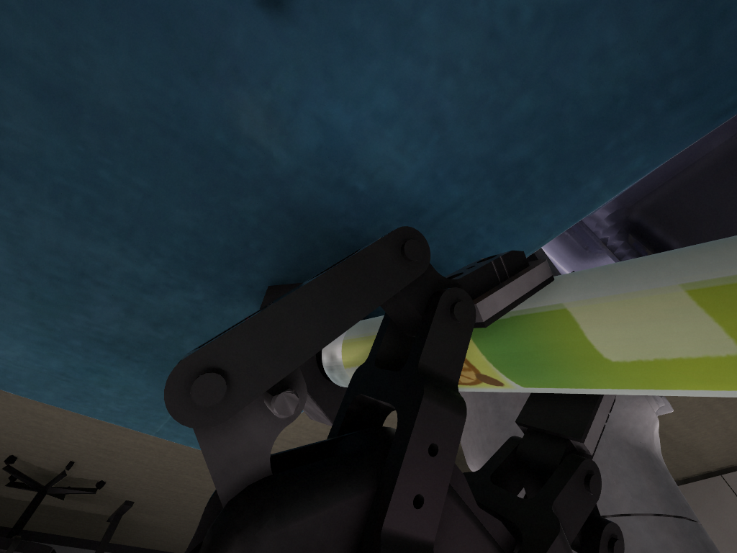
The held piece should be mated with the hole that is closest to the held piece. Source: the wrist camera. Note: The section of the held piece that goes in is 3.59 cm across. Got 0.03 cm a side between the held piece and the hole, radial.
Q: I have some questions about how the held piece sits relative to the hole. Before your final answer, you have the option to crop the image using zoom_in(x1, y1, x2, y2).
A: zoom_in(200, 190, 550, 540)
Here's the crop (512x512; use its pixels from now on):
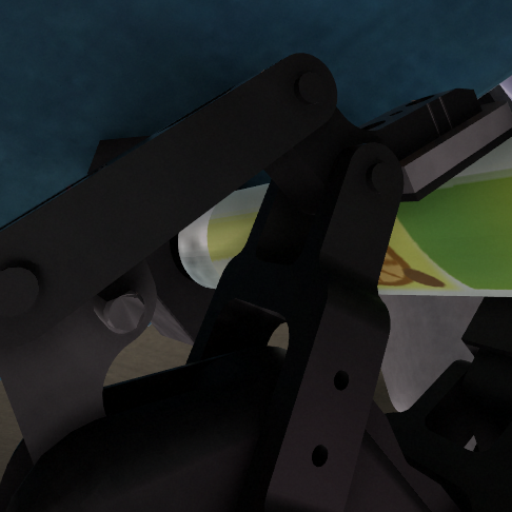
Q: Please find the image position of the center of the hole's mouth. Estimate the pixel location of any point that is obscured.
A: (205, 240)
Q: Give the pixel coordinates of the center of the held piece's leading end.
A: (212, 242)
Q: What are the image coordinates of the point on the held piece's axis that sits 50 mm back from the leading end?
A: (301, 232)
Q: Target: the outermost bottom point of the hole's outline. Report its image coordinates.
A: (205, 283)
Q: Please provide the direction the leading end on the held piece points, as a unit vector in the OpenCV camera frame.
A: [-0.64, 0.24, 0.73]
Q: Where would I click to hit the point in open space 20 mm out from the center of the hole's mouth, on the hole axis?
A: (231, 239)
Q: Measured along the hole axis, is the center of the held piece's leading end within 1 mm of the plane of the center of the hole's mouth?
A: No
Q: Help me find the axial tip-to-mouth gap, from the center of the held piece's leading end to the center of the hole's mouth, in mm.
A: 17.8 mm
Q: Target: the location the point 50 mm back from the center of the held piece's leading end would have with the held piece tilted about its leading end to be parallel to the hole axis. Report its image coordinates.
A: (295, 242)
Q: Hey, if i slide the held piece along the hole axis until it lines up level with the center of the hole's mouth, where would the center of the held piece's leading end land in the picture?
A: (190, 242)
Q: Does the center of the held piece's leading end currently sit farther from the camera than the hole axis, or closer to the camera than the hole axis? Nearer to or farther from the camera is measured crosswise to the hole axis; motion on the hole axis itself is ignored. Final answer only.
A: Closer
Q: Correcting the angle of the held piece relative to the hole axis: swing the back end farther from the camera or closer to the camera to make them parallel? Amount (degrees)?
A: Closer, 3 degrees
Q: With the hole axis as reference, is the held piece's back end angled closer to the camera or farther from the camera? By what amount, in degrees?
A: Farther, 3 degrees
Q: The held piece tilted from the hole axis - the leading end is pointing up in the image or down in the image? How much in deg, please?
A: Down, 3 degrees
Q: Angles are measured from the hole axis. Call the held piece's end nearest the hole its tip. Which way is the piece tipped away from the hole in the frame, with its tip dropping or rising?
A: dropping
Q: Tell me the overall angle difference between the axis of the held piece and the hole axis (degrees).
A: 5 degrees
